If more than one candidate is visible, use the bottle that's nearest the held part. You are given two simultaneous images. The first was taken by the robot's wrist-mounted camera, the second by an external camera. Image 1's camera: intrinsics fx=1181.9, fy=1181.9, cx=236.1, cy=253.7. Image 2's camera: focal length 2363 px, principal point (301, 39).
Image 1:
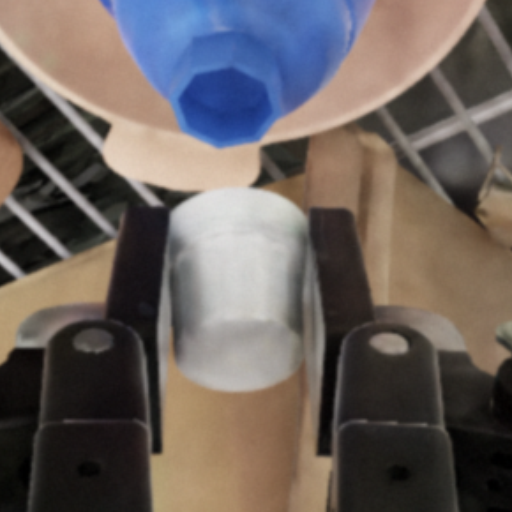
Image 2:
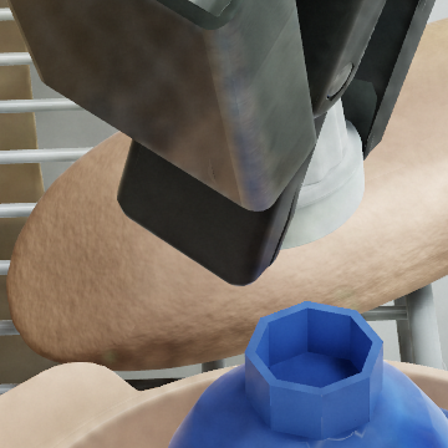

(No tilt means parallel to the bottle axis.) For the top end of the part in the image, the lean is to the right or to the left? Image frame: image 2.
left
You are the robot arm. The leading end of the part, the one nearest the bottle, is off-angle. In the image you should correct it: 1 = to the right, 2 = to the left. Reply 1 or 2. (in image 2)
2
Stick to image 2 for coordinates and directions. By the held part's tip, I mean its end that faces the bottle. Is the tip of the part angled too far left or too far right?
Too far right
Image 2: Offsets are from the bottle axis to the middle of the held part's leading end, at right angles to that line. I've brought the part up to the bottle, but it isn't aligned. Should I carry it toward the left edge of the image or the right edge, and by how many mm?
The right edge, 5.1 mm
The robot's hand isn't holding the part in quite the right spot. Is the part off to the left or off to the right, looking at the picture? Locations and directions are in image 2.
It's off to the left.
